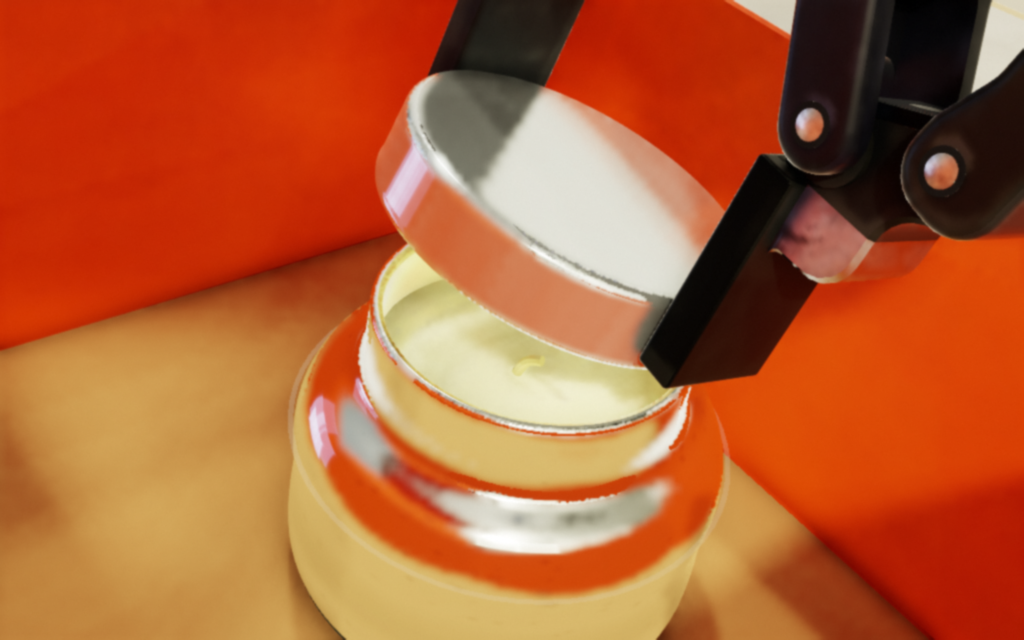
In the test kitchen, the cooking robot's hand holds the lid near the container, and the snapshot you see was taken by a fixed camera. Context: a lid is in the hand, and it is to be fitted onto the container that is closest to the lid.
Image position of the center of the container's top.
[537, 312]

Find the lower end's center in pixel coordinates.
[548, 241]

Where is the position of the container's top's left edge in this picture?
[373, 276]

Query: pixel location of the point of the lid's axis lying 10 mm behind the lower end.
[577, 193]

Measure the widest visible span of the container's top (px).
334

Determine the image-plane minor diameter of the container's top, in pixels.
205

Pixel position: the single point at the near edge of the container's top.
[512, 426]

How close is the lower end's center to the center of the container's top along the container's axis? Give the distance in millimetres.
15.2 mm

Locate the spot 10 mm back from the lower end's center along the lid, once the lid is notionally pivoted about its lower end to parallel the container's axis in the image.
[559, 191]

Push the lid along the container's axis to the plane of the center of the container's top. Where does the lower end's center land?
[533, 310]

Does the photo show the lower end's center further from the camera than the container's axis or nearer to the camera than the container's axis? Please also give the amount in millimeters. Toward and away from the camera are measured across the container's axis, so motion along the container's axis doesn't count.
0.3 mm further

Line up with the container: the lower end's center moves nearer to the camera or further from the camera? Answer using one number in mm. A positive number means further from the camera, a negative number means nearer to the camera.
-0.3

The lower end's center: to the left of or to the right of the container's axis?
Left

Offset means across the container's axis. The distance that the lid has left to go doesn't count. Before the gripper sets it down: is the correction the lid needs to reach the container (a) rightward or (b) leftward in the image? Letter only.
a

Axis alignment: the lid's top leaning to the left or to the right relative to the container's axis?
Right

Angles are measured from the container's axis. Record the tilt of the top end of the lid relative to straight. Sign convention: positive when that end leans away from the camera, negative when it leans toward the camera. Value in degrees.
8°

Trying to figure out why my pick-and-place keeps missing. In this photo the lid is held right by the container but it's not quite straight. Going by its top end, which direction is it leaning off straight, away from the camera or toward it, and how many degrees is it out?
Away from the camera, 8°
